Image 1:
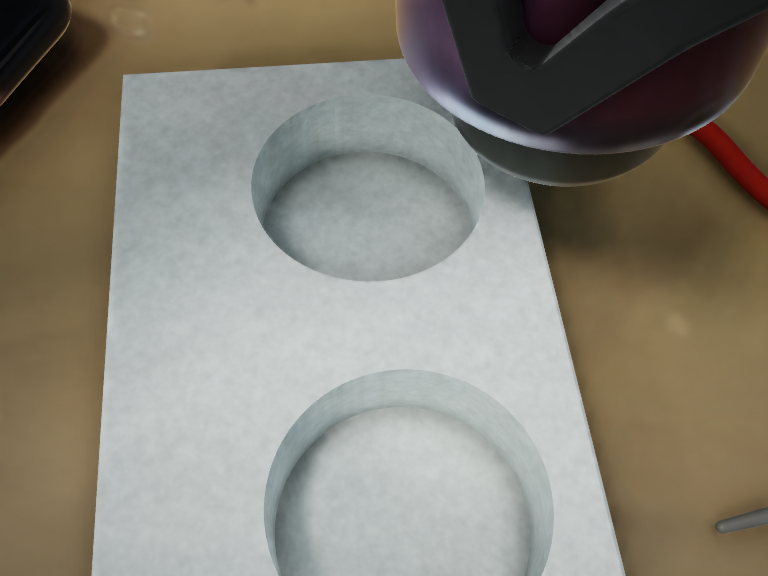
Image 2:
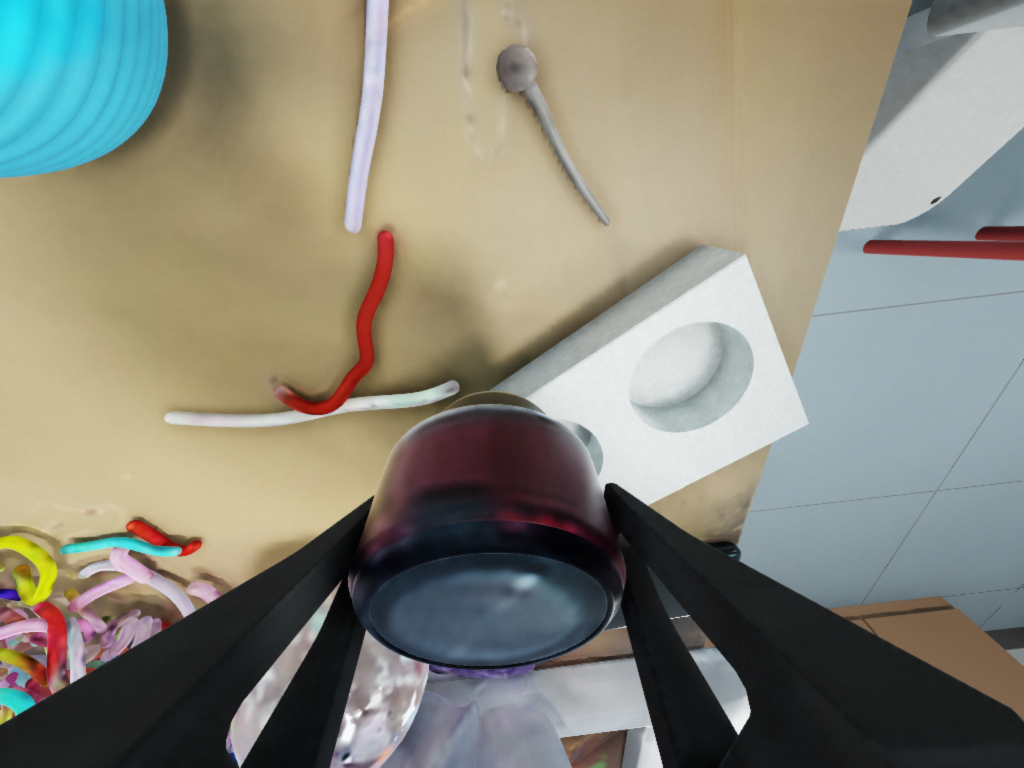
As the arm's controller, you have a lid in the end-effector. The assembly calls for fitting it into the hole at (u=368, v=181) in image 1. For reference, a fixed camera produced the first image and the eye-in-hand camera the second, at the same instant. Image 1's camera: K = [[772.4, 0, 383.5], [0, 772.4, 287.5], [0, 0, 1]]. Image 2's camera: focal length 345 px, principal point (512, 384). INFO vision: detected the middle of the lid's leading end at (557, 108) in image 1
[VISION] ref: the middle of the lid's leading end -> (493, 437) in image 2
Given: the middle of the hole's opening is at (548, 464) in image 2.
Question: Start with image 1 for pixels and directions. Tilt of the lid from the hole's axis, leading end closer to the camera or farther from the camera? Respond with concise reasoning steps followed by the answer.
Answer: If it were straight, the lid would be seen about 44° from end-on
It's seen about 45° from end-on
Its back end leans 45 - 44 = 1° farther from the camera, so its leading end points closer to the camera
So: Closer

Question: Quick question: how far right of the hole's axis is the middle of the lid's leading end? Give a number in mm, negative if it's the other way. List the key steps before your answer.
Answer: Leading end at (557, 108), hole at (368, 181)
Gap along the axis ≈ 19.5 mm
Pushed straight in, it lands at (539, 163)
Its miss has a component of 164.1 px right
Scale that way ≈ 4.17 px/mm
Offset = 164.1 / 4.17 = 39.4 mm
So: 39.4

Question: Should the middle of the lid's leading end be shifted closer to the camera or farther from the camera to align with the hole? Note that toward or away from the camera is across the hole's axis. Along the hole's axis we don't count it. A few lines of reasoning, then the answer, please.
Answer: Image 1: leading end at (557, 108), hole at (368, 181)
Image 2: leading end at (493, 437), hole at (548, 464)
Let g be the gap along the axis, d the offset away from image 1's camera, and s the offset to the right in image 1
s ≈ 39.3 mm
In image 1 it looks 17.2 mm out along the axis: 0.59 g + 0.79 d - 0.14 s = 17.2
In image 2 it looks -18.8 mm across the axis (right is positive): -0.99 d - 0.12 s = -18.8
Solving: g = 19.4 mm, d = 14.2 mm
So: Closer

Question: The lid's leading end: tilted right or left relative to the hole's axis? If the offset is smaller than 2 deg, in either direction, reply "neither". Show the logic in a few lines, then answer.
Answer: Leading end at (557, 108)
20 mm back along its center line: (574, 36)
If it were straight, that would be at (581, 39)
The difference has a component of 7.2 px left
At about 5.1 px/mm, that's 7.2 / 5.1 = 1.4 mm
Its back end leans asin(1.4 / 20) = 4° that way, so its leading end points right
So: Right

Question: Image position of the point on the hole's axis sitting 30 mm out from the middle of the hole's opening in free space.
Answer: (371, 92)

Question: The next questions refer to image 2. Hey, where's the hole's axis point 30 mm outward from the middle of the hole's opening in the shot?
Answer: (558, 513)

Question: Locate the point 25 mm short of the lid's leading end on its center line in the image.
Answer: (493, 487)

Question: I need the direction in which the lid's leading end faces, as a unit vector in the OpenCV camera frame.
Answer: [-0.04, -0.54, 0.84]

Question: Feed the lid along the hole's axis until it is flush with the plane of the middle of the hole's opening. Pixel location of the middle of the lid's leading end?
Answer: (493, 410)
